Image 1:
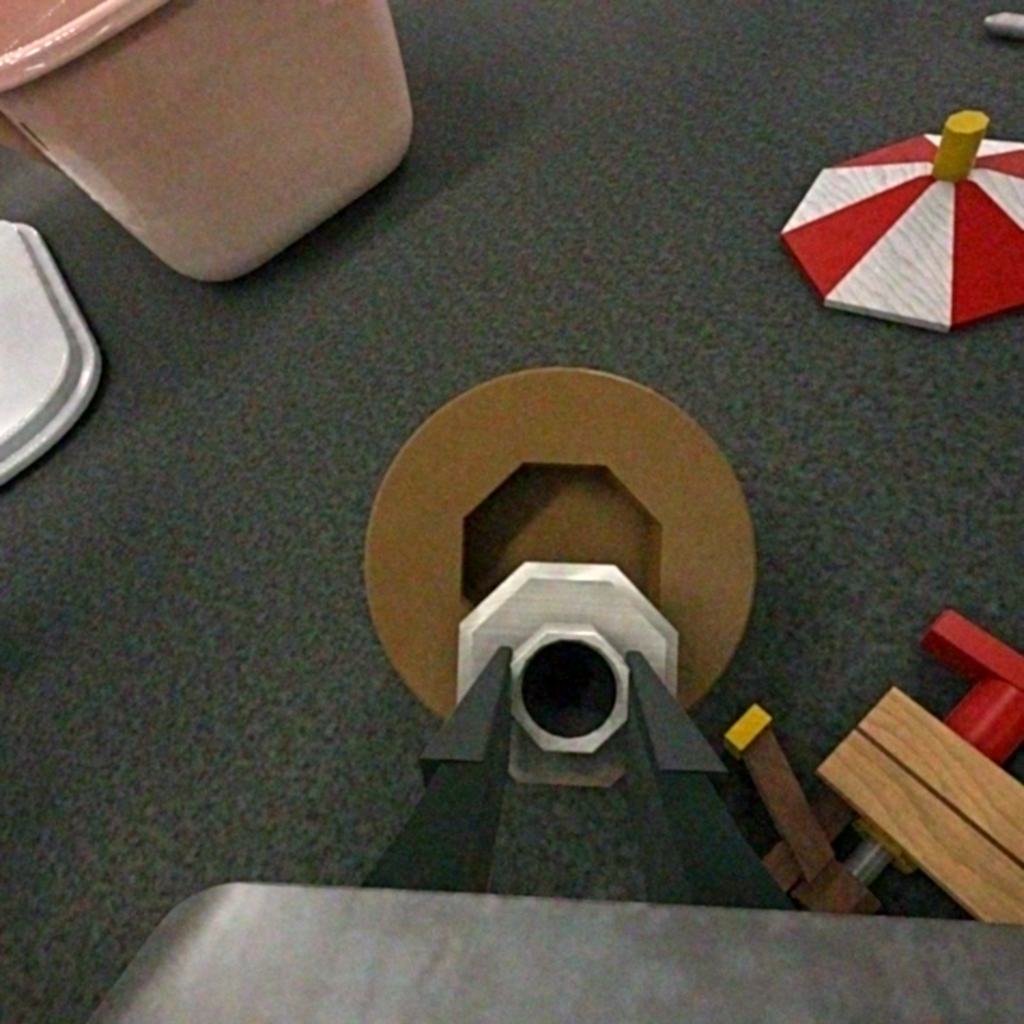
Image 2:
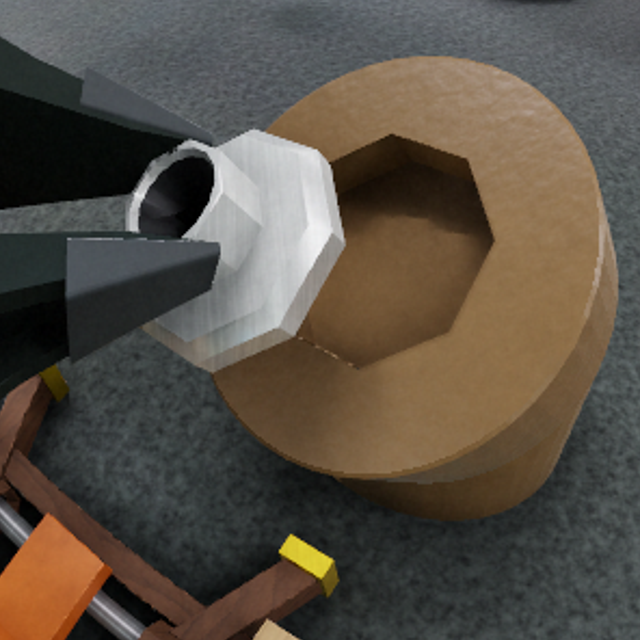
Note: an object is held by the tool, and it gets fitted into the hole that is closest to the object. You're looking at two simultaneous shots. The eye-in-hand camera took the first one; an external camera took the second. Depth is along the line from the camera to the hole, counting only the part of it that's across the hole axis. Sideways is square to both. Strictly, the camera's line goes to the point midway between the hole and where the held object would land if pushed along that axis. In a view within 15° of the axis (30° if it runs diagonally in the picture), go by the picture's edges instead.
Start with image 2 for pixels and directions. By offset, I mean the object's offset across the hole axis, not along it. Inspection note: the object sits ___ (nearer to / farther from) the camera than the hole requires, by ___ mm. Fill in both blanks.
Farther from, 12.9 mm

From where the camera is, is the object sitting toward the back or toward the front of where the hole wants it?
back

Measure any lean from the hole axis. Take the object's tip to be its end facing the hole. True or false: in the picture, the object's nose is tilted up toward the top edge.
False

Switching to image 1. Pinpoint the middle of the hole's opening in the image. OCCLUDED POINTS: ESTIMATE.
[561, 563]

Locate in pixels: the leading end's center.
[565, 668]

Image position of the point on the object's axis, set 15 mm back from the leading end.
[567, 682]

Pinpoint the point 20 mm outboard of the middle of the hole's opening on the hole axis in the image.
[569, 569]

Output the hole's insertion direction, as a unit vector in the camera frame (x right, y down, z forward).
[-0.01, 0.01, 1.00]

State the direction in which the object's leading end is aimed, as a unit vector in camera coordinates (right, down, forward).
[0.05, 0.05, 1.00]

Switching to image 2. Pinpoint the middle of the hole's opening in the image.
[373, 244]

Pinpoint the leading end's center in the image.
[238, 250]

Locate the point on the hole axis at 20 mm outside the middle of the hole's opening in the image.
[331, 207]

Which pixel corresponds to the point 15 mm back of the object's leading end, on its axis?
[195, 217]

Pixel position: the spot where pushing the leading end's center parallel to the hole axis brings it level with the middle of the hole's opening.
[289, 281]

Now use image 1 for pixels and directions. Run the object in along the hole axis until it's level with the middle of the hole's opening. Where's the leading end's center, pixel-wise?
[557, 649]
